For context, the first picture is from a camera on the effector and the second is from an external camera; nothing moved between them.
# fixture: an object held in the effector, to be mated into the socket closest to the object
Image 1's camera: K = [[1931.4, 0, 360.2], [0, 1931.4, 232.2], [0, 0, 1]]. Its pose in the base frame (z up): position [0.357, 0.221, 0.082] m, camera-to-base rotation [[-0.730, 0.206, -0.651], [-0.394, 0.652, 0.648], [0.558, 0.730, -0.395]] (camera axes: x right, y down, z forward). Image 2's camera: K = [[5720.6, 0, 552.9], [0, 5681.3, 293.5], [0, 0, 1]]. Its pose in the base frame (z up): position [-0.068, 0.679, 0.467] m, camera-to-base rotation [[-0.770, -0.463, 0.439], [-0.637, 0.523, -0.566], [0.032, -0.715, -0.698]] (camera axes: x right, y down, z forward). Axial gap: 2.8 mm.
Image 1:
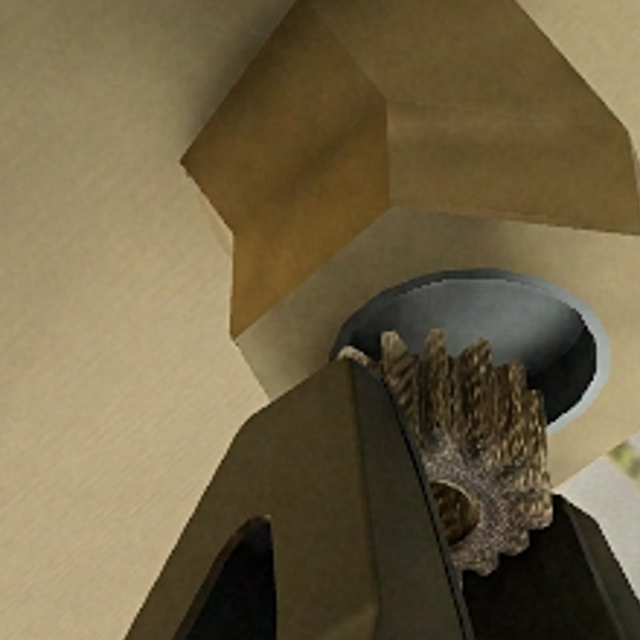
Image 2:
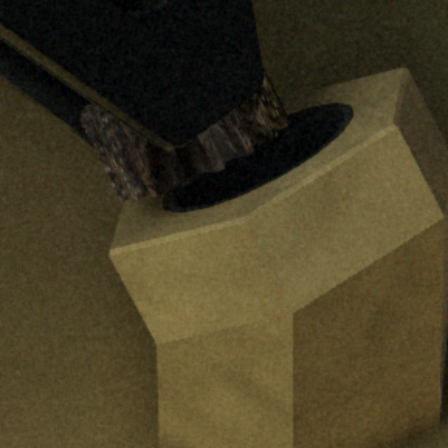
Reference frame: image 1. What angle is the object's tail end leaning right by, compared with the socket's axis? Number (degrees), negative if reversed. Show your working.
Leading end at [421, 418]
10 mm back along its center line: [424, 507]
If it were straight, that would be at [425, 514]
The difference has a component of 1.1 px left
At about 12.29 px/mm, that's 1.1 / 12.29 = 0.1 mm
Its tail end leans asin(0.1 / 10) = 1° that way, so its leading end points right
Final answer: -1

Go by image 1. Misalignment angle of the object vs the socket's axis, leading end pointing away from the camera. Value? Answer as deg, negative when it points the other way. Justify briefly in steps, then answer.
Leading end at [421, 418]
10 mm back along its center line: [424, 507]
If it were straight, that would be at [425, 514]
The difference has a component of 6.6 px towards the camera
At about 7.41 px/mm, that's 6.6 / 7.41 = 0.9 mm
Its tail end leans asin(0.9 / 10) = 5° that way, so its leading end points away from the camera
Final answer: 5

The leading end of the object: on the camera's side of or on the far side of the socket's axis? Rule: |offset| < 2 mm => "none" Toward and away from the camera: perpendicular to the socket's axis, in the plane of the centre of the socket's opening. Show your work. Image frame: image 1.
Image 1: leading end at [421, 418], socket at [469, 365]
Image 2: leading end at [204, 159], socket at [257, 157]
Let g be the gap along the axis, d the offset away from image 1's camera, and s the offset to the right in image 1
s ≈ -4.4 mm
In image 1 it looks 4.2 mm out along the axis: 0.76 g + 0.65 d + 0.01 s = 4.2
In image 2 it looks 2.5 mm out along the axis: 0.97 g - 0.22 d - 0.12 s = 2.5
Solving: g = 2.8 mm, d = 3.3 mm
Final answer: Far side

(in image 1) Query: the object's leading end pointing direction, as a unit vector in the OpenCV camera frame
[0.00, -0.64, 0.76]

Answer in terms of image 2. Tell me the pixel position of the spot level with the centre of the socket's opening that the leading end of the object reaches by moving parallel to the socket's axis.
[215, 181]

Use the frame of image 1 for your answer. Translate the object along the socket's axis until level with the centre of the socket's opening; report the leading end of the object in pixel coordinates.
[420, 393]

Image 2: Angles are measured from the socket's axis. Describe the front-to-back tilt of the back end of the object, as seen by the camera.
Leaning away from the camera

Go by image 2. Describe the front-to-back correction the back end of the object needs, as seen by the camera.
Leaning toward the camera
